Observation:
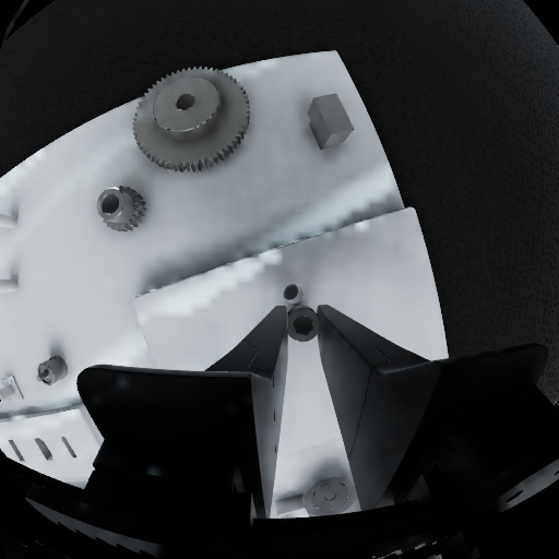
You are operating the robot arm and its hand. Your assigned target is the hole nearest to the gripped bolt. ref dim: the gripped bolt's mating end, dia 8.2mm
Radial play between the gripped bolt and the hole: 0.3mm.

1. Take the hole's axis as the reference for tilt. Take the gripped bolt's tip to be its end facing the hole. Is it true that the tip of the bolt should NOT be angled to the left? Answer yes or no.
no
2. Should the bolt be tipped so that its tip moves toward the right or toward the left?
Its tip should move toward the left.
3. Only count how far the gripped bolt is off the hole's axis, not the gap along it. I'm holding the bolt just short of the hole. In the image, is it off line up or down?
down
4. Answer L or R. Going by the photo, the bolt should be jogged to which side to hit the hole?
L
